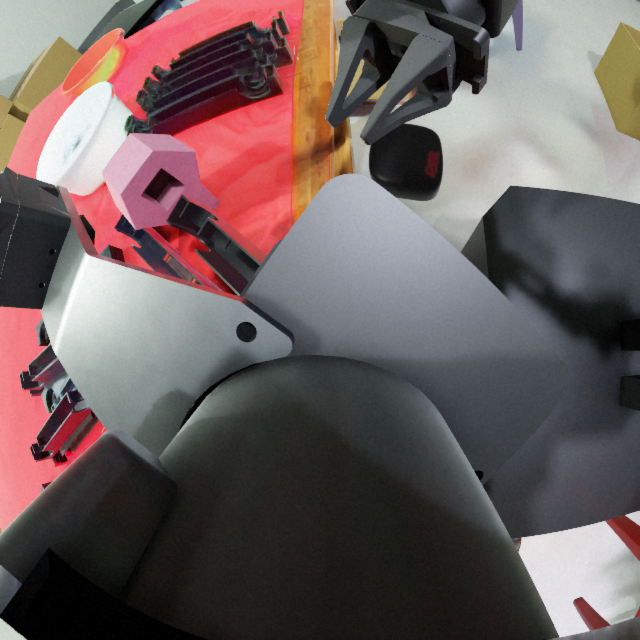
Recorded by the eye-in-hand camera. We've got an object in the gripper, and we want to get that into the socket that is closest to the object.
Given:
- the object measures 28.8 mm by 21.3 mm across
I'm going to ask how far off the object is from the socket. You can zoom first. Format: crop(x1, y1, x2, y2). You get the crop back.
crop(90, 130, 250, 290)
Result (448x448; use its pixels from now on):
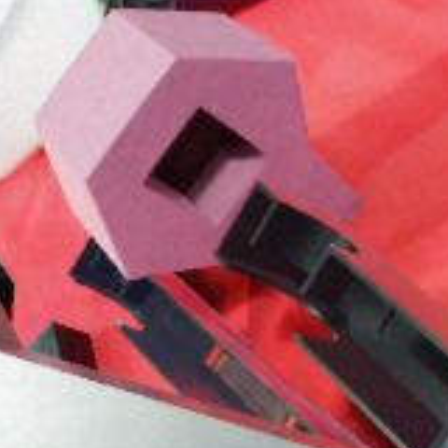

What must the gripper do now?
Swing the object's tail end 5 degrees away from the viewer, pivoting on its leading end. Turn it 8 degrees clockwise, as seen from its tail end. Shift the object 2.4 mm toward the viewer. Then guide it straight in.

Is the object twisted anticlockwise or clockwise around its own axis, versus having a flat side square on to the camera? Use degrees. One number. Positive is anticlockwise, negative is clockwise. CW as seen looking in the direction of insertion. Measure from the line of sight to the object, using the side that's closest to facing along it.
15
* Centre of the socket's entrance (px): x=208, y=169
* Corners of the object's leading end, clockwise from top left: x=256, y=180, x=333, y=215, x=292, y=283, x=212, y=255
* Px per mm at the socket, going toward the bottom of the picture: 3.7
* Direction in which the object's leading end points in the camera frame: [-0.71, -0.63, 0.32]
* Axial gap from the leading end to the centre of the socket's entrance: 35.8 mm
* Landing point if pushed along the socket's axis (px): x=210, y=175
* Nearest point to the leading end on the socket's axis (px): x=272, y=227
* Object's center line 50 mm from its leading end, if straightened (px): x=391, y=339
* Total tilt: 5 degrees
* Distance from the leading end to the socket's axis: 2.5 mm
